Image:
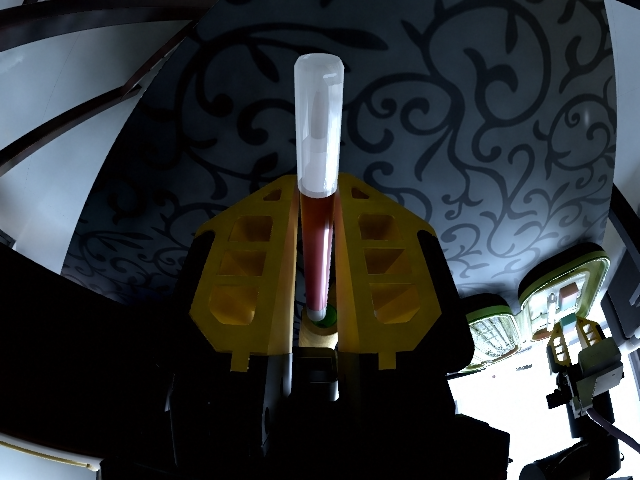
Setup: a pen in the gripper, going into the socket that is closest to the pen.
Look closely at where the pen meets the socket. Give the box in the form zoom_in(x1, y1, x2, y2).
zoom_in(280, 260, 380, 360)
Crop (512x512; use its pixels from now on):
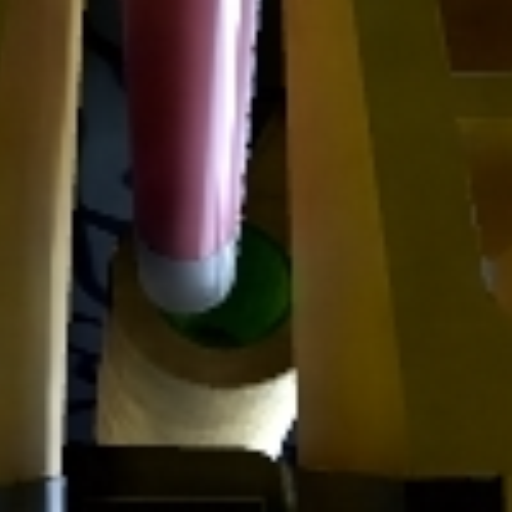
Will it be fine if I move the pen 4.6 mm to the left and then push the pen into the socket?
No. That move goes the wrong way. Tilt the pen's rear end 4 degrees to the right, pivoting on its leading end. Shift the pen 4.6 mm to the right. Then guide it straight in.
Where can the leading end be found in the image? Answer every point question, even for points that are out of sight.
(186,273)
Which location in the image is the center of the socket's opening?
(224,282)
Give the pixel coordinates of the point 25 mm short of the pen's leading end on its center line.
(187,174)
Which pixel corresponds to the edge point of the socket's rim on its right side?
(288,295)
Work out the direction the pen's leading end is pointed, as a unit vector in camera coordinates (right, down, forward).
[-0.01, 0.62, 0.78]
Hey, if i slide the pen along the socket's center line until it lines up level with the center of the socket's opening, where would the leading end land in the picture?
(184,281)
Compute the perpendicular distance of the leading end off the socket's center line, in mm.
4.7
